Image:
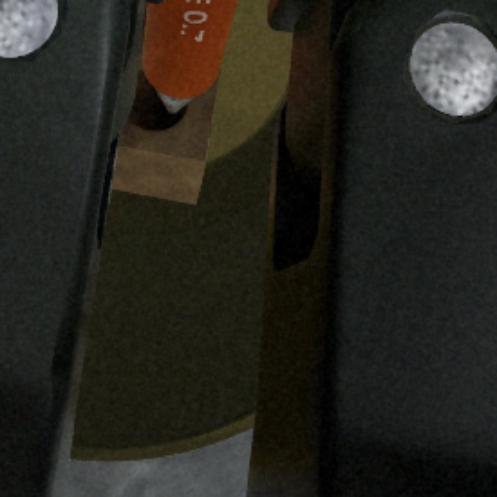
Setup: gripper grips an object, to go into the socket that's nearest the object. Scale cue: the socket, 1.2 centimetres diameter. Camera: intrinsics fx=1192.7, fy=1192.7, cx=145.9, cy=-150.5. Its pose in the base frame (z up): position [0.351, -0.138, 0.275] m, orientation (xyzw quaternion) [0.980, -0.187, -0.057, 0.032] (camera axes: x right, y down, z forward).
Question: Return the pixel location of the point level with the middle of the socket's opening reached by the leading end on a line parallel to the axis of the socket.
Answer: (172,112)

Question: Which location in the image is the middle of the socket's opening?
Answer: (154,97)

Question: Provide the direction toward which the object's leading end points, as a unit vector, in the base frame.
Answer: [-0.33, -0.50, -0.80]

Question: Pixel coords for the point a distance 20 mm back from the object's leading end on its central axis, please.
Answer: (179,67)

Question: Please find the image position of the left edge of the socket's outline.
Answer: (119,92)

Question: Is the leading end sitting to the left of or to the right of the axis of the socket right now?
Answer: right

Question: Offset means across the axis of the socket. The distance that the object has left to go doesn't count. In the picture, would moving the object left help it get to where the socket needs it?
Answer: Yes

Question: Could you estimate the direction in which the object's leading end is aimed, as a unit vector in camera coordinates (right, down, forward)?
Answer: [-0.04, 0.51, 0.86]

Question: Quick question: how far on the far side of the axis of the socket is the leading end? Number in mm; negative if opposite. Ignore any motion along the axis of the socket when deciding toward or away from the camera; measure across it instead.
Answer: -2

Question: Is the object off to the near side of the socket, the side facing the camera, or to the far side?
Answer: near

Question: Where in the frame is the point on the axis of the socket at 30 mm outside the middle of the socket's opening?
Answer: (164,15)

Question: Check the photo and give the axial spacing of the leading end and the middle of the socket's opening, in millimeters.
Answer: 1

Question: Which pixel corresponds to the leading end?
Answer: (172,109)

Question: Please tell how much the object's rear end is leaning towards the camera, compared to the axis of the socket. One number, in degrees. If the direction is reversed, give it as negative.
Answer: 5

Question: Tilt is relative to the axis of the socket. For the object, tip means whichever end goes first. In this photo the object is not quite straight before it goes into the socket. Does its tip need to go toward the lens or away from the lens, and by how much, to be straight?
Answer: Toward the lens, 5°

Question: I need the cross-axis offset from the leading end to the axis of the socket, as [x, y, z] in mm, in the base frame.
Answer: [-2.2, 3.1, -1.3]

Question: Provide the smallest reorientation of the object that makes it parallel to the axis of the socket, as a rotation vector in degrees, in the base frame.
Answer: [-4, 2, 0]
